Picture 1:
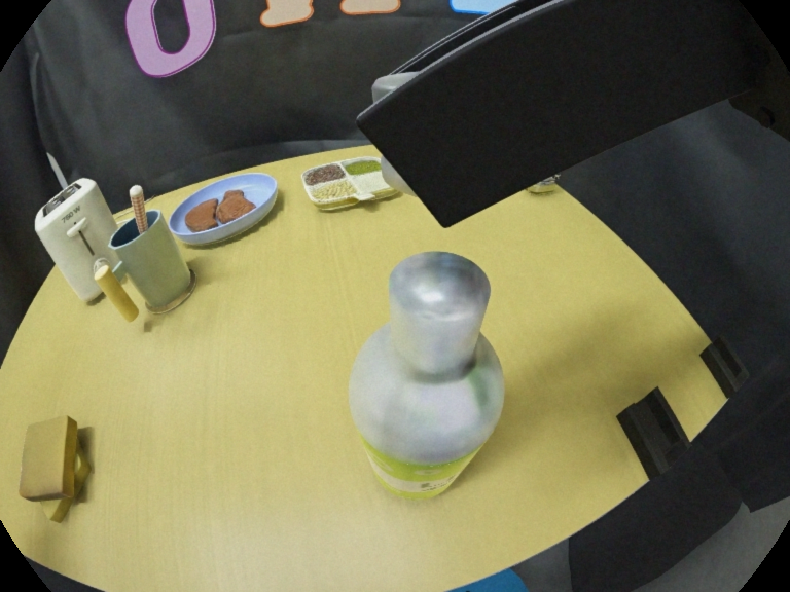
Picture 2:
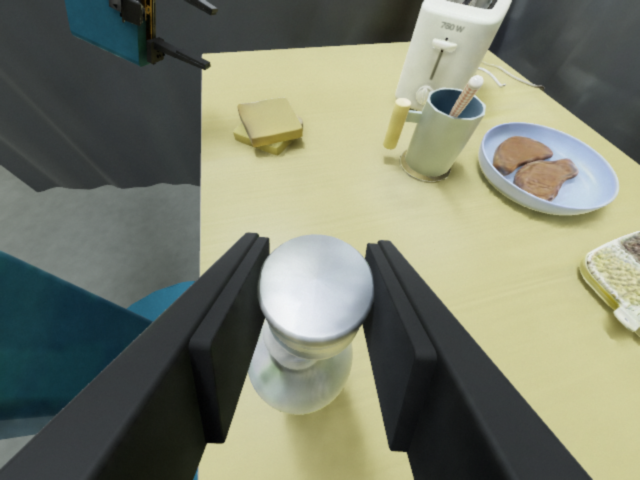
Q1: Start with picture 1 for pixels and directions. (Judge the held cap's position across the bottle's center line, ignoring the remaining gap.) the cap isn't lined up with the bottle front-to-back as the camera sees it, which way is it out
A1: back, away from the camera

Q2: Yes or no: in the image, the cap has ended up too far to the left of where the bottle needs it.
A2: Yes

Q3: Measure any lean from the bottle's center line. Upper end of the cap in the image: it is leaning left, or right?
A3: left

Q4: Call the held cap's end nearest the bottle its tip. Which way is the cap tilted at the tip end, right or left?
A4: Right

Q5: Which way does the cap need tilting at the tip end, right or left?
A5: Left
